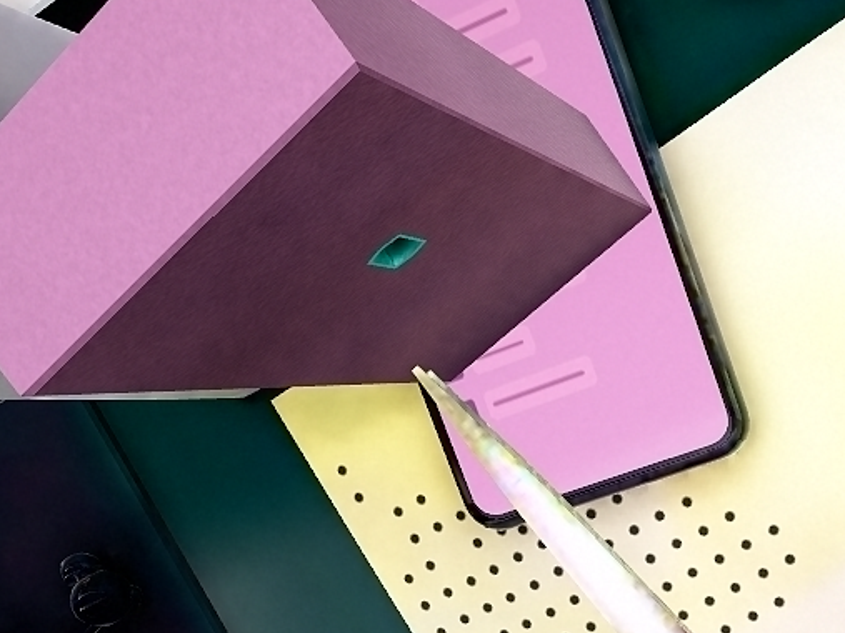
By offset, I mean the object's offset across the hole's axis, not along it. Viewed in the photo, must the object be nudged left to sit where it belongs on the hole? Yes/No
No

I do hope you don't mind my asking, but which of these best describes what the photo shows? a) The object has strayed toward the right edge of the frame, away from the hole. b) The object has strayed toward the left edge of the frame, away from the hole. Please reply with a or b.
b

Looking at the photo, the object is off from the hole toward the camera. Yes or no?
No

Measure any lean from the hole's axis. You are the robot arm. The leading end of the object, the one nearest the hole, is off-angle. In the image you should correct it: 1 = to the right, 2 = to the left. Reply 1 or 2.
1

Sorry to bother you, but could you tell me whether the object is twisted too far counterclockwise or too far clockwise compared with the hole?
Clockwise

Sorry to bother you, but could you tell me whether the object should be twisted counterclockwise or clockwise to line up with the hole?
Counterclockwise
